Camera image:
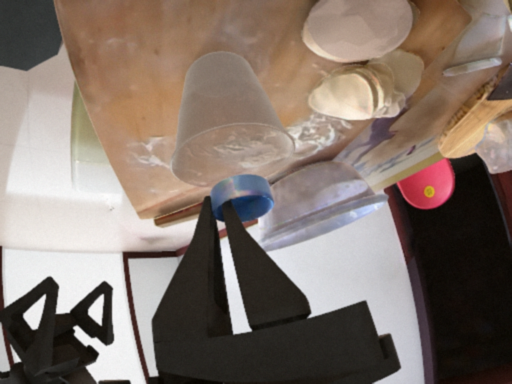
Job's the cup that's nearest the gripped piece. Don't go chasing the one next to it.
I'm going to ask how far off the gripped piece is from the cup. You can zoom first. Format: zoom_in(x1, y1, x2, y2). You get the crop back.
zoom_in(110, 40, 340, 270)
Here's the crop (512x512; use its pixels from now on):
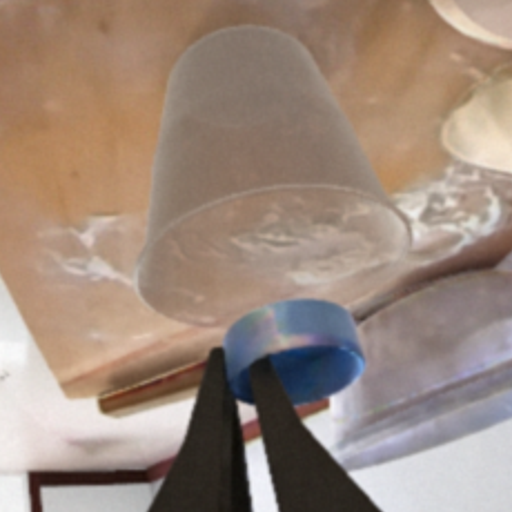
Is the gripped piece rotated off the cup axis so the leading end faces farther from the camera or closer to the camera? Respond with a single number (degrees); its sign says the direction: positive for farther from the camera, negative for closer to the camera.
9
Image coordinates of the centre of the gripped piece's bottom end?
(288, 334)
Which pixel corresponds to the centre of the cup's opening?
(275, 272)
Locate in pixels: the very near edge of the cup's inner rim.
(260, 193)
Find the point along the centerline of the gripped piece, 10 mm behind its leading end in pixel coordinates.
(295, 370)
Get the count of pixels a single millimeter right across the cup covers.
3.8
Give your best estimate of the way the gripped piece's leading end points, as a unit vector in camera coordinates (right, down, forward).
[-0.20, -0.86, 0.47]
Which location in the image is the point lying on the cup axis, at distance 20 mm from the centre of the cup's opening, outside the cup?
(288, 343)
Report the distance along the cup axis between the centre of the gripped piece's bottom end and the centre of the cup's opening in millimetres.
17.9 mm
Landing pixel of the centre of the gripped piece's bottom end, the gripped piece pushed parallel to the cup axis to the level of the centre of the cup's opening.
(276, 271)
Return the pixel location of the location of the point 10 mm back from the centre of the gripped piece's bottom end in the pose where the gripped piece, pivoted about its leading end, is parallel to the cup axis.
(296, 372)
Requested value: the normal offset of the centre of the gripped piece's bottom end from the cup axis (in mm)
0.4 mm
